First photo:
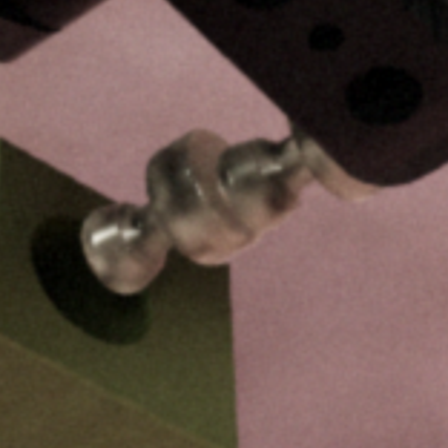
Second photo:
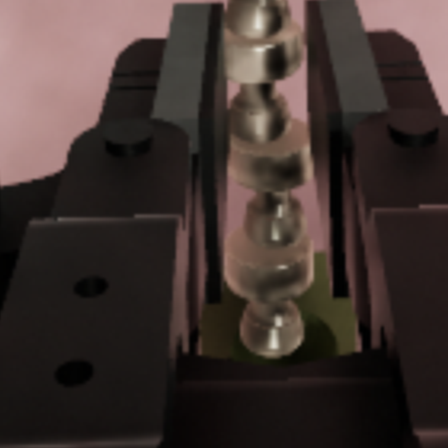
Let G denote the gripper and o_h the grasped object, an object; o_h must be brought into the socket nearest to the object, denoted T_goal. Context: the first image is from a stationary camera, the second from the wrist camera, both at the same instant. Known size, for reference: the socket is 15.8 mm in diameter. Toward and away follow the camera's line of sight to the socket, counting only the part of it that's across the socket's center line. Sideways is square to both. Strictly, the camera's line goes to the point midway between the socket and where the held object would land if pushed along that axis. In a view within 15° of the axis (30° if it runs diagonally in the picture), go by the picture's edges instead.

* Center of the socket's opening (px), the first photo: [92, 279]
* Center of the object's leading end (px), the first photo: [102, 259]
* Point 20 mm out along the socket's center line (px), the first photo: [218, 165]
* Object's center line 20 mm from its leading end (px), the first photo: [258, 166]
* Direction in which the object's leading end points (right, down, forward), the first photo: [-0.74, 0.46, 0.49]
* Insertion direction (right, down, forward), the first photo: [-0.59, 0.56, 0.58]
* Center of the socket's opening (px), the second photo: [284, 349]
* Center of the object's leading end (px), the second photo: [272, 342]
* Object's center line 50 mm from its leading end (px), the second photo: [259, 22]
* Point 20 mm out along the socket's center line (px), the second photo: [281, 246]
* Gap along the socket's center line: 0.15 cm
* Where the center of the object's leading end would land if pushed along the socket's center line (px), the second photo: [272, 349]
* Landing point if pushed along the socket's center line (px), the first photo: [93, 267]
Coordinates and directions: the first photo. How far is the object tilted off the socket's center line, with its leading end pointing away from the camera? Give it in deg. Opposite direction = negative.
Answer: -6
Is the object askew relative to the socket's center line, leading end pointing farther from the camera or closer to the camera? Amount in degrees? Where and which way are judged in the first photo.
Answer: Closer, 6°
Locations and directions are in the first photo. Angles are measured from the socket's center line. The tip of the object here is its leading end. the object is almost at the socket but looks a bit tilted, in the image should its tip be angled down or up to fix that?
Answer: its tip should be angled down.
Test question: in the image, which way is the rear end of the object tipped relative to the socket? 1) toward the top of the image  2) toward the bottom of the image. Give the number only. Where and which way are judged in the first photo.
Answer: 2
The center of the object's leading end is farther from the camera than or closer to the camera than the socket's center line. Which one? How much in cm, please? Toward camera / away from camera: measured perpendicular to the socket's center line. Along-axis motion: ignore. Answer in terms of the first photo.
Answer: Farther, 0.16 cm
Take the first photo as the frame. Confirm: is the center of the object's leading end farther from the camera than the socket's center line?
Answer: Yes
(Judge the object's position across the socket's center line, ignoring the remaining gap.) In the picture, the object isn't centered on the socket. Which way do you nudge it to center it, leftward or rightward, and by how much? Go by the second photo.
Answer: Rightward, 1.8 mm
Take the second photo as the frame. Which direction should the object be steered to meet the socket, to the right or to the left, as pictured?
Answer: It should be steered to the right.
